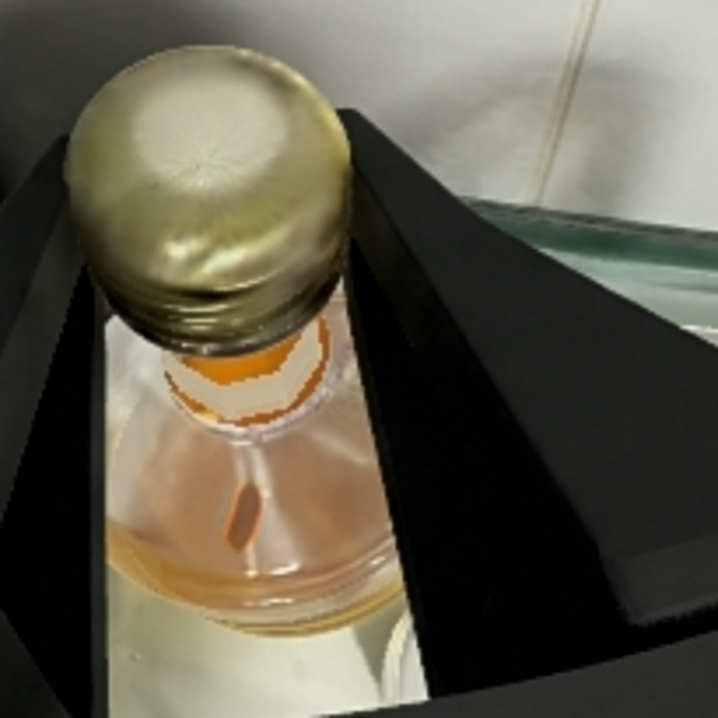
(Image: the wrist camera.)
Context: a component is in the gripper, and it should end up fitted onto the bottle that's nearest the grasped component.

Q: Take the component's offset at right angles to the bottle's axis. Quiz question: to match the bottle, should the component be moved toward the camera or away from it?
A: Away from it
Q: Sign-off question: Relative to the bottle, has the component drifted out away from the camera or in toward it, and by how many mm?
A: In toward the camera, 2.6 mm
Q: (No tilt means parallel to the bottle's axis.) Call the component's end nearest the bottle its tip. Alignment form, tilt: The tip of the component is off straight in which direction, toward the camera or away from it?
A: The tip is off straight by 4° away from the camera.
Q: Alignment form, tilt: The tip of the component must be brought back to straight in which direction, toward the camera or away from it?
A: The tip must be brought back 4° toward the camera.
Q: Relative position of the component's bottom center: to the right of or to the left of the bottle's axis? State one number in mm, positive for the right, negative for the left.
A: 1.2
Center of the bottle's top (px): (233, 314)
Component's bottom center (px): (217, 235)
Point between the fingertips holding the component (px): (210, 163)
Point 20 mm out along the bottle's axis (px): (215, 260)
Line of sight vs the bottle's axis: 21°
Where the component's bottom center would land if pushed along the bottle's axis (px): (247, 328)
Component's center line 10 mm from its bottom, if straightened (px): (205, 196)
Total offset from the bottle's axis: 2.9 mm
